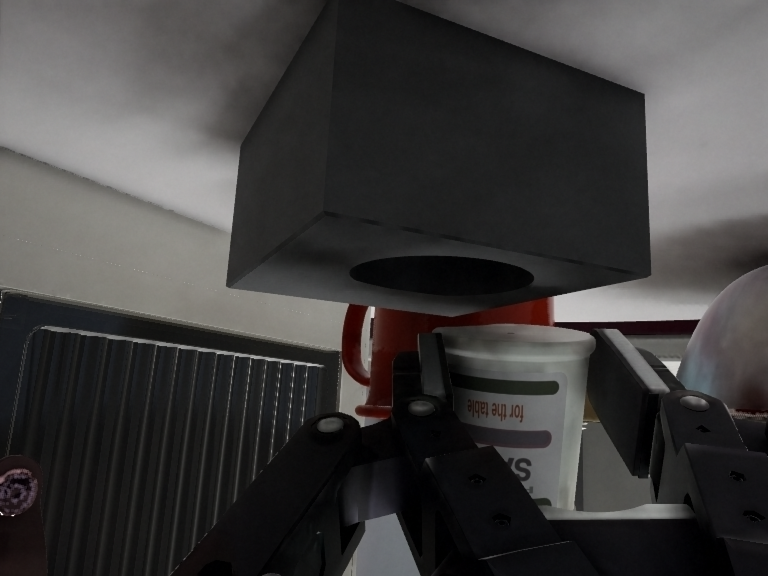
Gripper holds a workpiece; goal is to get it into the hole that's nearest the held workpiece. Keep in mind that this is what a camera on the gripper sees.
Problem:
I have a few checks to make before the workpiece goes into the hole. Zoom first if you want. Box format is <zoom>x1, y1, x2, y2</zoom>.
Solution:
<zoom>290, 90, 750, 550</zoom>
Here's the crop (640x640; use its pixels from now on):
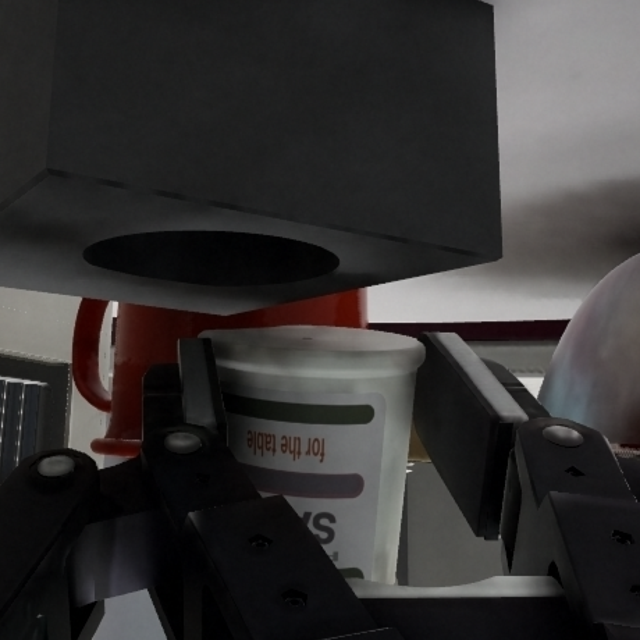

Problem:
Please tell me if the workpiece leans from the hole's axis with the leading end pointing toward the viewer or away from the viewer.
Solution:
Toward

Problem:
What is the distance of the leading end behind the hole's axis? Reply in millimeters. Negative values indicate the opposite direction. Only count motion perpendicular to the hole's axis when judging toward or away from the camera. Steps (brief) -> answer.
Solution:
Leading end at (308, 334), hole at (209, 262)
Gap along the axis ≈ 9.2 mm
Pushed straight in, it lands at (308, 289)
Its miss has a component of 25.1 px away from the viewer
Scale that way ≈ 1.03 px/mm
Offset = 25.1 / 1.03 = 24.4 mm
Final answer: 24.4

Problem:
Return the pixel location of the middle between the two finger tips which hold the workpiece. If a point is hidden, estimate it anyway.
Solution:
(306, 381)

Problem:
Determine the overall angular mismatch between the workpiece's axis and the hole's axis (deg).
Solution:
15°
